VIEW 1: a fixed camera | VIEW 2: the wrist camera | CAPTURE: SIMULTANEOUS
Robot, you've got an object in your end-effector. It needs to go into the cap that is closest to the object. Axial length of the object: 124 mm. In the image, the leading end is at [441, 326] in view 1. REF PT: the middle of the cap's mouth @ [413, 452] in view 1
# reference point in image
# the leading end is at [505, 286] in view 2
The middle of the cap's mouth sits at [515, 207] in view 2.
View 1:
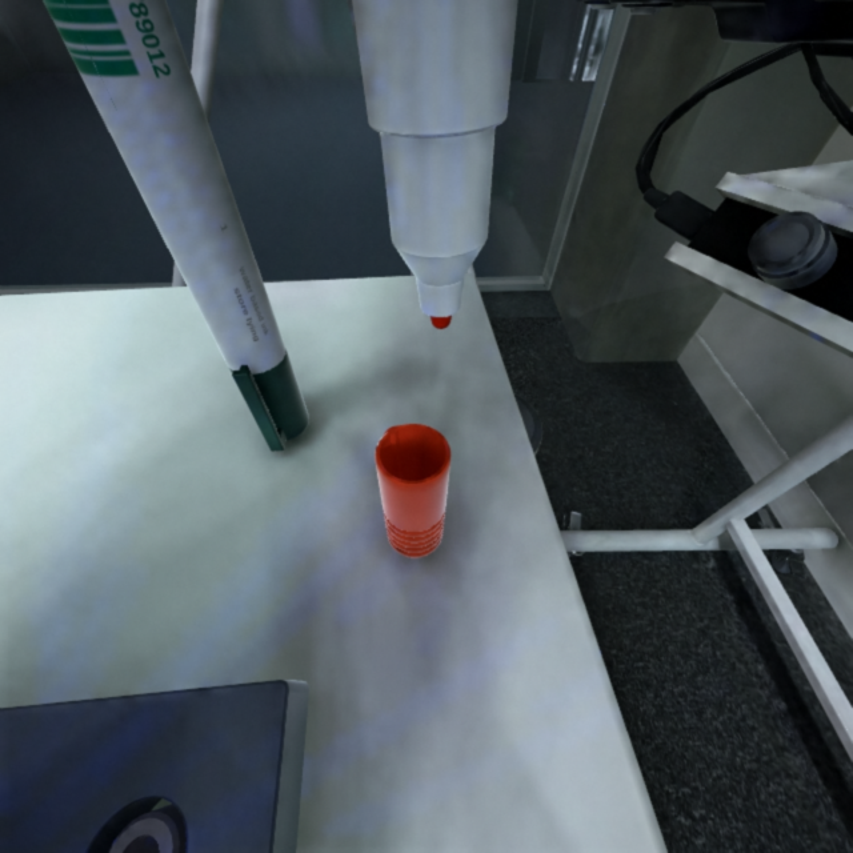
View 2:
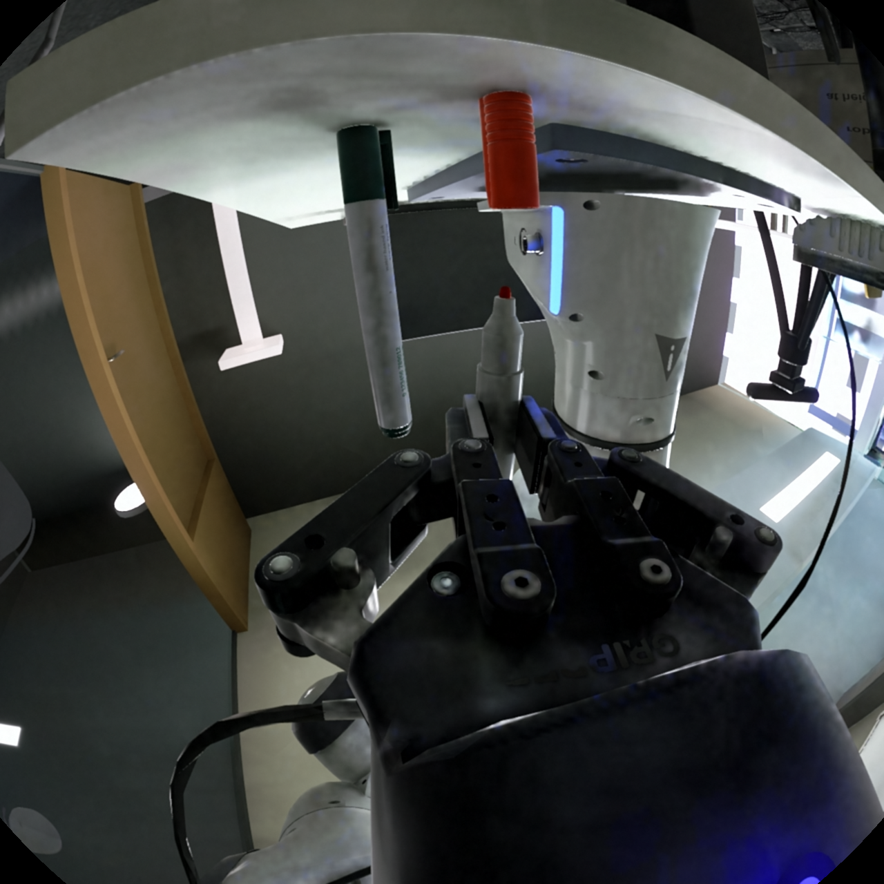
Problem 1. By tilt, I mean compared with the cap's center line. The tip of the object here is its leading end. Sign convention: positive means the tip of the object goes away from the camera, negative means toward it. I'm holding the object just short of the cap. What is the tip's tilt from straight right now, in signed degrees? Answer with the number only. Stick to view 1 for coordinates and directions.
-4.8
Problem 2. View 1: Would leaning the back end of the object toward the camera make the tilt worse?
No
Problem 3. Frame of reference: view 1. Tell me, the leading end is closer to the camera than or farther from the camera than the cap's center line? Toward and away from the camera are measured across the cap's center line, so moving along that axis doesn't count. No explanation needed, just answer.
Farther
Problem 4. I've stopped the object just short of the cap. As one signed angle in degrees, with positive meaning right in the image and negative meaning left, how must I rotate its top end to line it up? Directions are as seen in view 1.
3.3°
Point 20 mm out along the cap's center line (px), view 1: [411, 390]
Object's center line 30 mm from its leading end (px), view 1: [437, 120]
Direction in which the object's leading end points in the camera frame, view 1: [0.04, 0.67, 0.74]
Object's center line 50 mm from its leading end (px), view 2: [496, 414]
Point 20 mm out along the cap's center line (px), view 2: [518, 262]
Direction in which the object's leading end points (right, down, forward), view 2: [0.00, -0.84, -0.54]
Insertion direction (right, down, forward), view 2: [-0.10, -0.85, -0.52]
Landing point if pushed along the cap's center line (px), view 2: [500, 207]
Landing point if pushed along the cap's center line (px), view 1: [436, 420]
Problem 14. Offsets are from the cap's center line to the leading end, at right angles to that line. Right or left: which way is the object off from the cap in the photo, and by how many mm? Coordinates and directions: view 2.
Left, 5.0 mm
